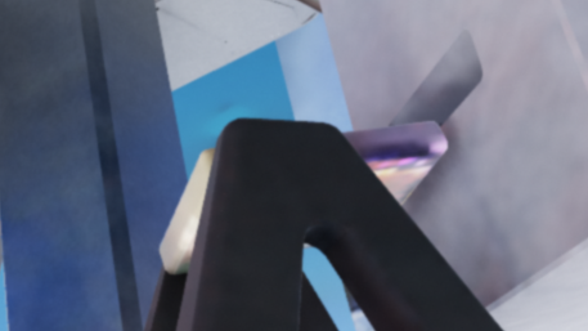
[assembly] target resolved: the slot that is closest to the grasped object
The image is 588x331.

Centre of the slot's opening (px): [430, 105]
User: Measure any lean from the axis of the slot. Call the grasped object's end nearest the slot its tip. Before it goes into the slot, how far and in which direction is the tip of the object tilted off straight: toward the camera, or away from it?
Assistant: 6.6° away from the camera
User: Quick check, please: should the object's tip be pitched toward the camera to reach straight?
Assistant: Yes
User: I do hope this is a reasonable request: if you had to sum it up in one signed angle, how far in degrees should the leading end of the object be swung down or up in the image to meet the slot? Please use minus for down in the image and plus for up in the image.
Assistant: -4.5°
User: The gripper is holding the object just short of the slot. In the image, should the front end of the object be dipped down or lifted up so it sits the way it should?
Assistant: down
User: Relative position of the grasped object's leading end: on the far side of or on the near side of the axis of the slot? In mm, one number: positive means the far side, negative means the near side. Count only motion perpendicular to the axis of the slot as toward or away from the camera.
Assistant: 1.3
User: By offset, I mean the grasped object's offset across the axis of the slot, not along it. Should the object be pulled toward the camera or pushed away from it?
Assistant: pulled
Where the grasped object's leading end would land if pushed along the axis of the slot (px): [428, 179]
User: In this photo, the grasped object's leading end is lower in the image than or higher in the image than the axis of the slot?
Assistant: Lower
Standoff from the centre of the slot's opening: 3.5 mm
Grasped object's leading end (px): [406, 180]
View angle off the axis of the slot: 60.3 degrees
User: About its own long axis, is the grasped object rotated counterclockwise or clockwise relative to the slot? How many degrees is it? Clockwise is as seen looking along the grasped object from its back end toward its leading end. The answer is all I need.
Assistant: Counterclockwise, 5.7 degrees
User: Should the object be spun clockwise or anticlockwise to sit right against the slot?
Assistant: clockwise
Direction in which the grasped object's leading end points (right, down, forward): [0.87, -0.12, 0.47]
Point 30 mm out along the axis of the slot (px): [222, 110]
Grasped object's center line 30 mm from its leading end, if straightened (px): [196, 193]
